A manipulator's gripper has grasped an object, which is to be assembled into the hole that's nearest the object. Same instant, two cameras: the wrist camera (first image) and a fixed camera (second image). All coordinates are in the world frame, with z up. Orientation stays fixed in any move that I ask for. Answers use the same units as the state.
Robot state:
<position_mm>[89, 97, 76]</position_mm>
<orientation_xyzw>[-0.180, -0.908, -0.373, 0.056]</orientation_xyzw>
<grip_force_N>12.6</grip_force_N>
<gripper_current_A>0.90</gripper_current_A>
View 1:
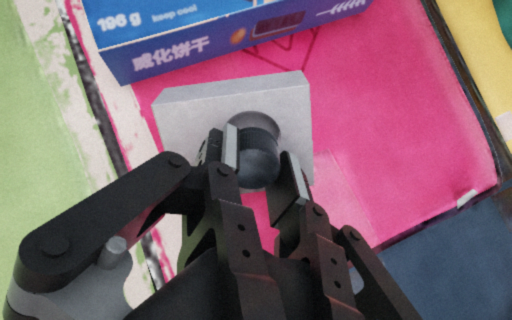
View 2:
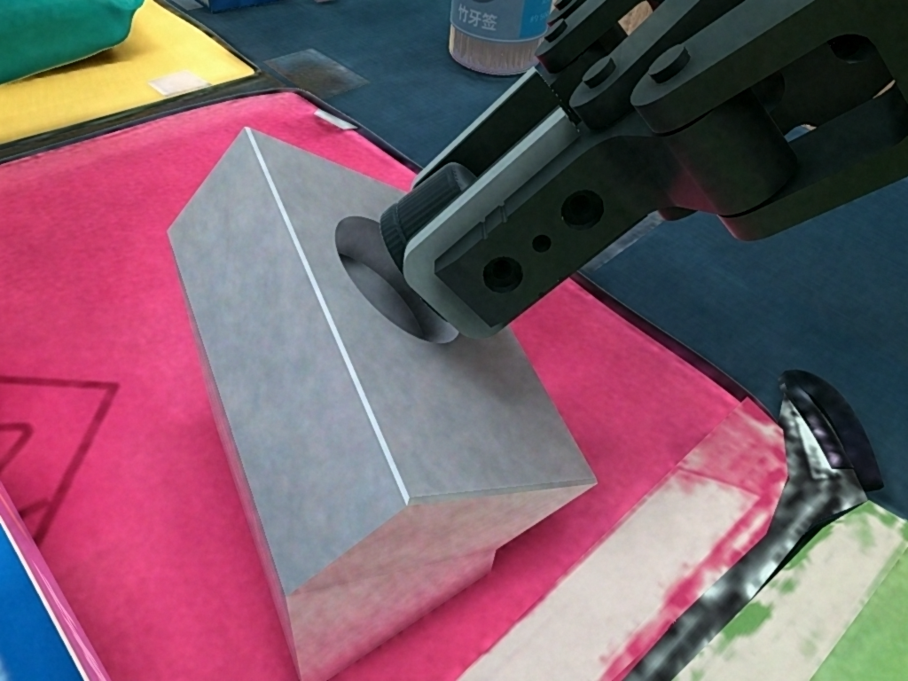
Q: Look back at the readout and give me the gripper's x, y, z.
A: [89, 97, 76]
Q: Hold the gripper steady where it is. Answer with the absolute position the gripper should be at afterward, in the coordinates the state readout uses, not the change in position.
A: [89, 97, 76]
